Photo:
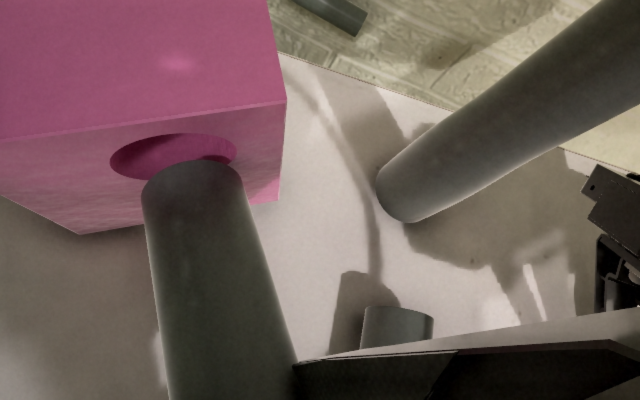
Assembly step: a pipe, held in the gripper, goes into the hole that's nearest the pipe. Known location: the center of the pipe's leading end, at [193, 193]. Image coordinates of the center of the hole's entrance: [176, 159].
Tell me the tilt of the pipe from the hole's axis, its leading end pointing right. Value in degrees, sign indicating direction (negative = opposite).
-3

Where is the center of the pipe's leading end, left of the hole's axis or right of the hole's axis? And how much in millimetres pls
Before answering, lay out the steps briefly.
Leading end at [193, 193], hole at [176, 159]
Gap along the axis ≈ 6.4 mm
Pushed straight in, it lands at [190, 171]
Its miss has a component of 12.3 px right
Scale that way ≈ 4.02 px/mm
Offset = 12.3 / 4.02 = 3.1 mm
Answer: 3.1 mm right

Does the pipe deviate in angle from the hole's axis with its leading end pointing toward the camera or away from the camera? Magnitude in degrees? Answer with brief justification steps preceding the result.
If it were straight, the pipe would be seen about 72° from end-on
It's seen about 51° from end-on
Its tail end leans 72 - 51 = 21° toward the camera, so its leading end points away from the camera
Answer: 21 degrees away

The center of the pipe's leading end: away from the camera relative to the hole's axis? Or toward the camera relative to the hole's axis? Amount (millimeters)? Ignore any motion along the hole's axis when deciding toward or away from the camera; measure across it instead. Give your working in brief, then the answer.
Leading end at [193, 193], hole at [176, 159]
Gap along the axis ≈ 6.4 mm
Pushed straight in, it lands at [190, 171]
Its miss has a component of 13.2 px away from the camera
Scale that way ≈ 1.39 px/mm
Offset = 13.2 / 1.39 = 9.5 mm
Answer: 9.5 mm away

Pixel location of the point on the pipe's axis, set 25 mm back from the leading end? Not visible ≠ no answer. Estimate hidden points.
[211, 274]

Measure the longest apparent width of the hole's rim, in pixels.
128

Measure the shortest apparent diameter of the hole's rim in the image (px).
46

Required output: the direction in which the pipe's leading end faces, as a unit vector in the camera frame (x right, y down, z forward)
[-0.33, -0.77, 0.55]

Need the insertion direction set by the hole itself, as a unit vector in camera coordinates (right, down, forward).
[-0.21, -0.95, 0.24]

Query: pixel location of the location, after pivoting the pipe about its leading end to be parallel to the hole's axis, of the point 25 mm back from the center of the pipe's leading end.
[207, 287]

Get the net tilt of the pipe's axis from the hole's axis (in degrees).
22
